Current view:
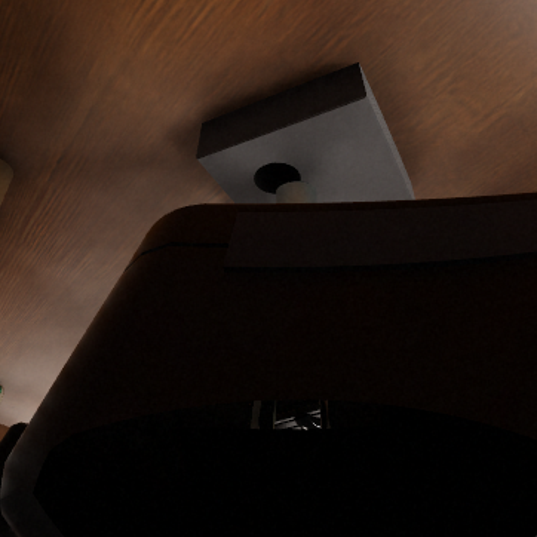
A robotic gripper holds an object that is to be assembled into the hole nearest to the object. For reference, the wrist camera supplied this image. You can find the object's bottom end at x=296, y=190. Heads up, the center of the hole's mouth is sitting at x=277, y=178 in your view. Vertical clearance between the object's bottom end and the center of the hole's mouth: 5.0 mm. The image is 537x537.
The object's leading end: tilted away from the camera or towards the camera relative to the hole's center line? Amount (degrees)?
Towards, 11 deg
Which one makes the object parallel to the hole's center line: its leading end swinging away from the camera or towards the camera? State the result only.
Away
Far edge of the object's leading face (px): x=296, y=200
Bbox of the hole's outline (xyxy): [253, 162, 300, 193]
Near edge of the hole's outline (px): x=276, y=162
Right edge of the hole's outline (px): x=300, y=178
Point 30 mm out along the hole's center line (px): x=276, y=259
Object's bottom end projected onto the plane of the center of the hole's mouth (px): x=296, y=178
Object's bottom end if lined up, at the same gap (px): x=277, y=191
